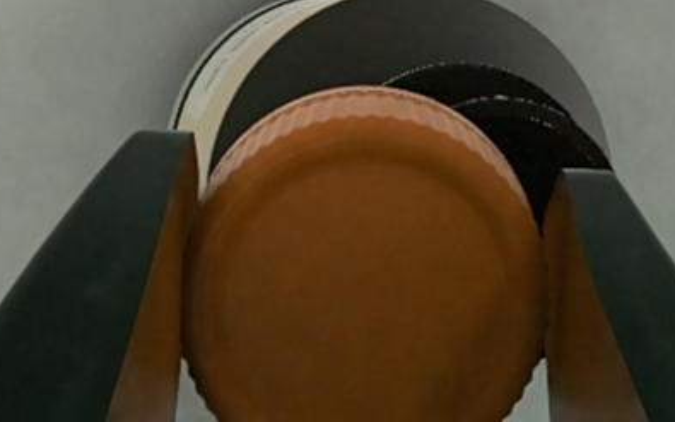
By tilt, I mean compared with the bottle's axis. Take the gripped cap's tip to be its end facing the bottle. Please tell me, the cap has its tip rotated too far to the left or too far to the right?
Too far to the right.
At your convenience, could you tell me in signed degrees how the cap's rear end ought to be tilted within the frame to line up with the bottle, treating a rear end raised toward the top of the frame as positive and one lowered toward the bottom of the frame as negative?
+4°
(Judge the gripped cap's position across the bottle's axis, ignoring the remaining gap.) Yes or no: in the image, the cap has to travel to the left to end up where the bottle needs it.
No
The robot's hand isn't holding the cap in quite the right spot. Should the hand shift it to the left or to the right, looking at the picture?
It should shift it to the right.
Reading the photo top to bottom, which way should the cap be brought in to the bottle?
Toward the top
